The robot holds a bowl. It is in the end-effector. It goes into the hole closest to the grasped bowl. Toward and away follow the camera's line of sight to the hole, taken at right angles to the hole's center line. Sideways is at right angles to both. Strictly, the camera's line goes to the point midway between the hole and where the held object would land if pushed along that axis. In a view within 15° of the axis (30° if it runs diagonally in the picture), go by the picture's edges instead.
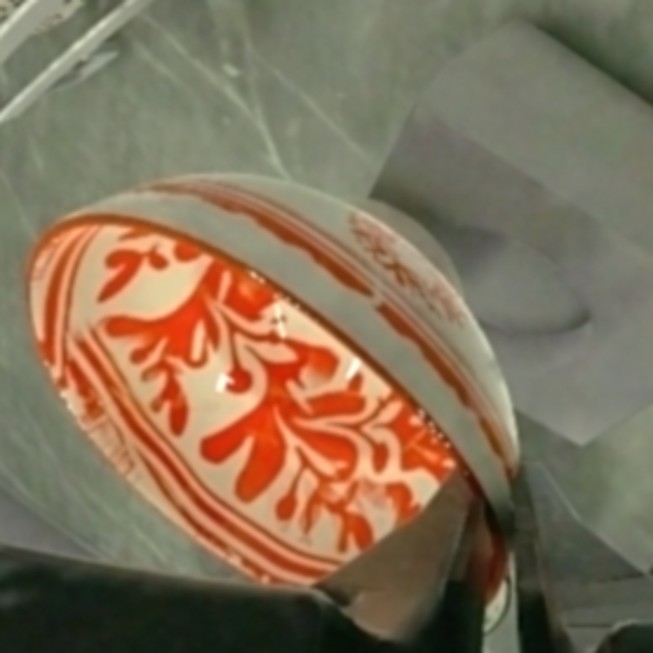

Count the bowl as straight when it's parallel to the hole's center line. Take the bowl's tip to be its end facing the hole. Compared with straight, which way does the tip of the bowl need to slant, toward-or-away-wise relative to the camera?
Toward the camera

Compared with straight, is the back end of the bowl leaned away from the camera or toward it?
Toward the camera

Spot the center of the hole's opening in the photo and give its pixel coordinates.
(489,304)

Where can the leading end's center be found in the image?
(377,277)

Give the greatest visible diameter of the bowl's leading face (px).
189

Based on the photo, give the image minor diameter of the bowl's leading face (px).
127

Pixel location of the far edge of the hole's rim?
(457,350)

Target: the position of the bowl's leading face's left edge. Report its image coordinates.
(300,227)

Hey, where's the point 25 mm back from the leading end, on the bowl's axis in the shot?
(327,340)

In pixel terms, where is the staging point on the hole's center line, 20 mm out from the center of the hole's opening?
(459,366)

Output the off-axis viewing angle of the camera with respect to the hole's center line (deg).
54

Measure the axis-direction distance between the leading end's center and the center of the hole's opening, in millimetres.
7

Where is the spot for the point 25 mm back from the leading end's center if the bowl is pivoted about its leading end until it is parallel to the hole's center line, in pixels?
(331,353)

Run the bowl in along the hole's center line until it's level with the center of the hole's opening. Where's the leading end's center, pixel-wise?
(389,258)
